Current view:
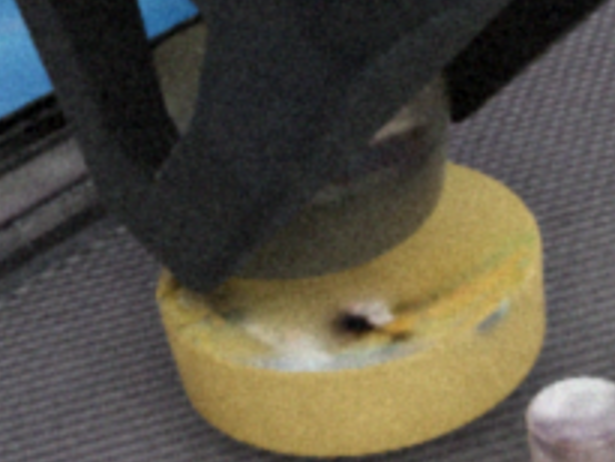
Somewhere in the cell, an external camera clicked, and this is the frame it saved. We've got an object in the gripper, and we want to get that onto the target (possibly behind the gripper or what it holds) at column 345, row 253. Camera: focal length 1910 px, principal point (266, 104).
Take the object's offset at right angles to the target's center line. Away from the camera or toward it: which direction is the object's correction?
Toward the camera.
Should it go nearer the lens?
Yes
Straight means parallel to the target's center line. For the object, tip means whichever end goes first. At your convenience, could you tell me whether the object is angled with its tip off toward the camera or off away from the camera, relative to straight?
Away
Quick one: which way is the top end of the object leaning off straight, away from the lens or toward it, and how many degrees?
Toward the lens, 8°
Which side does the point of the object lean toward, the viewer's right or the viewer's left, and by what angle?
The viewer's left, 4°
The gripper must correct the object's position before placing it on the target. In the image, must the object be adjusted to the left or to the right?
To the right
